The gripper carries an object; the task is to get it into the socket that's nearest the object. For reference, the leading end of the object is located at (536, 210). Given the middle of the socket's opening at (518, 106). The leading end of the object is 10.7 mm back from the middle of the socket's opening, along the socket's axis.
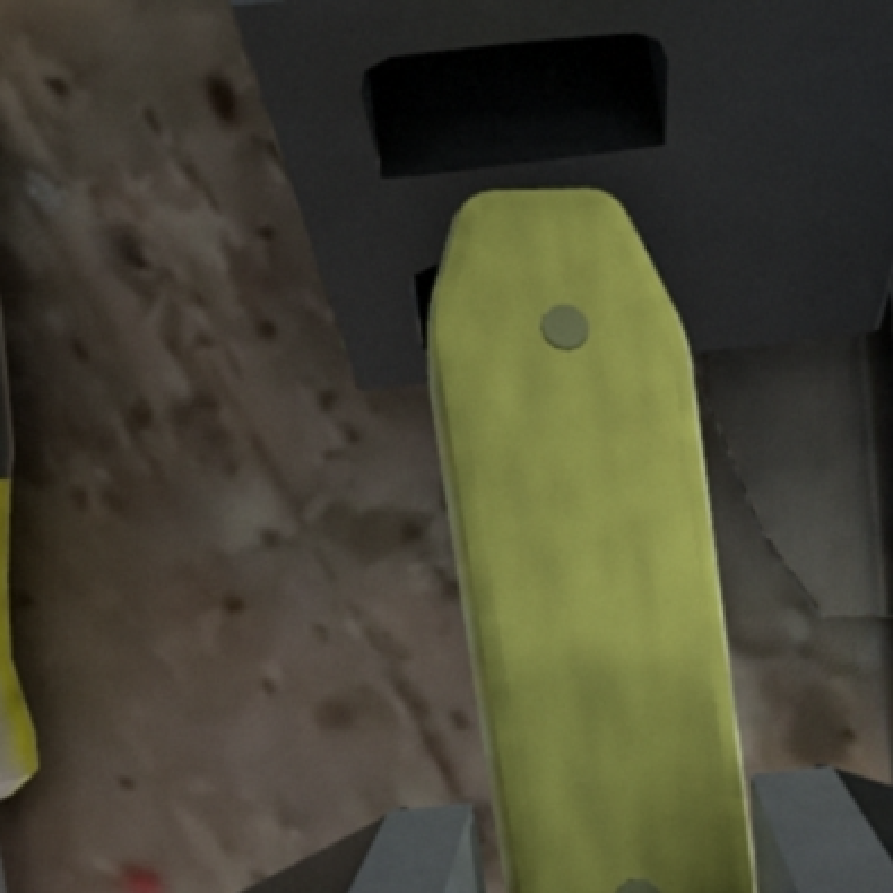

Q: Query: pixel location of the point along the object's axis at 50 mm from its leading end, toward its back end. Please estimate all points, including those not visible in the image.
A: (610, 788)

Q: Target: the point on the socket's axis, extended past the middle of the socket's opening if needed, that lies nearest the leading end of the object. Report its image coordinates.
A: (533, 211)

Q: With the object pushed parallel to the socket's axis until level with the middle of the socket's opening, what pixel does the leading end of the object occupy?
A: (520, 104)

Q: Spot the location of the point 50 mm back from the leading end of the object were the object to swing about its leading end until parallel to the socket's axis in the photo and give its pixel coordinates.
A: (618, 768)

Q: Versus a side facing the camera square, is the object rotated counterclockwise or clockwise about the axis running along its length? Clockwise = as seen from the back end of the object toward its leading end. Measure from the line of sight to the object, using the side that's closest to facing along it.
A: clockwise

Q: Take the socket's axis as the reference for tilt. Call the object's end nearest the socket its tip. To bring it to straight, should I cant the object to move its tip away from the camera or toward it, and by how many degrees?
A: Tip away from the camera, 7°

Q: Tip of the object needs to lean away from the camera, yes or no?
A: Yes

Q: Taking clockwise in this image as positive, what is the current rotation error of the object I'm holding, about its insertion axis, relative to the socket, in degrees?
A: +7°

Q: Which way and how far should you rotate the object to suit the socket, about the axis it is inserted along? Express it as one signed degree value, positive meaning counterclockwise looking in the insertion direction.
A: +7°

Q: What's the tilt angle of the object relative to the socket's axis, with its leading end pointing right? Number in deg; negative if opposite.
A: 1

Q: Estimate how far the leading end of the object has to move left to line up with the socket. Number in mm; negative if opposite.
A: 0
